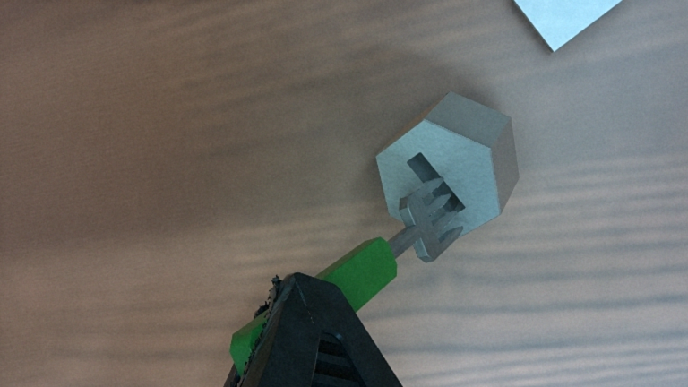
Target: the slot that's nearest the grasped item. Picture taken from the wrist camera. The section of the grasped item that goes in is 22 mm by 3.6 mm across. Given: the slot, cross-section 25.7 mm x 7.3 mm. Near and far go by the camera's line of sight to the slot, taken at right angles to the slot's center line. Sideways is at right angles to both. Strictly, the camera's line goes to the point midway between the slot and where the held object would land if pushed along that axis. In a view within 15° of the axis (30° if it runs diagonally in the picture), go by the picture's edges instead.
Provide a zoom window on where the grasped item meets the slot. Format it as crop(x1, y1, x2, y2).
crop(310, 67, 630, 387)
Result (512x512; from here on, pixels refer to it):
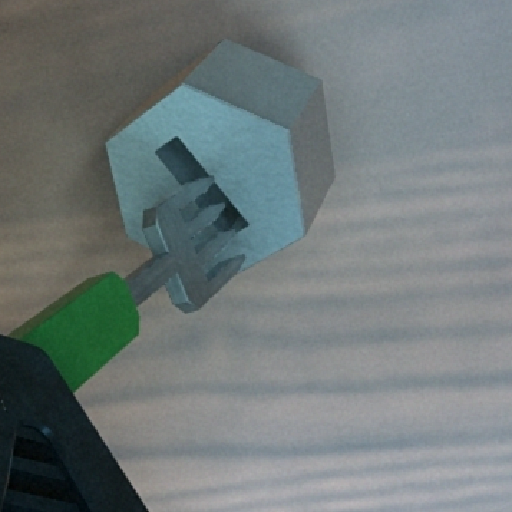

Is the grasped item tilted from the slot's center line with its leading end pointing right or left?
Right

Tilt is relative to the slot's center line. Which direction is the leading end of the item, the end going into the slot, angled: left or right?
right

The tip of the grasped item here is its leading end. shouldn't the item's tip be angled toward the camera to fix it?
yes

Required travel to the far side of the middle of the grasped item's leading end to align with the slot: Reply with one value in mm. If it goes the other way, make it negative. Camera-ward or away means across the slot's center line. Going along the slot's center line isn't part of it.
-1.6

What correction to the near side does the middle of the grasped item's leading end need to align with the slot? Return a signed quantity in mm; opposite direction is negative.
1.6

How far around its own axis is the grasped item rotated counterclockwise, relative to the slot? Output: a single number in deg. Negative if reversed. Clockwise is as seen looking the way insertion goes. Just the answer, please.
-14

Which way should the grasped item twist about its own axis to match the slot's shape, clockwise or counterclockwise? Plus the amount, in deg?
14° counterclockwise

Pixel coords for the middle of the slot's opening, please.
(201, 188)

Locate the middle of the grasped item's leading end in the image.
(223, 218)

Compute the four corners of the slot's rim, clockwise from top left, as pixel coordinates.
(153, 151), (176, 135), (250, 225), (225, 239)

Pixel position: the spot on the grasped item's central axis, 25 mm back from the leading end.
(178, 254)

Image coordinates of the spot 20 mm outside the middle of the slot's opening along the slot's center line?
(170, 230)

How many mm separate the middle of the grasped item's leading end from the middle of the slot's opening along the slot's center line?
2.9 mm

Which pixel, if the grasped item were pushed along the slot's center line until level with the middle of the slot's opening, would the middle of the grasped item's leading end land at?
(227, 213)

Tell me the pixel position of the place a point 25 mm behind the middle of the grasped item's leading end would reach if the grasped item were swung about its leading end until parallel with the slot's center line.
(185, 275)

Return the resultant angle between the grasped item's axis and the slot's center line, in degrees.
11
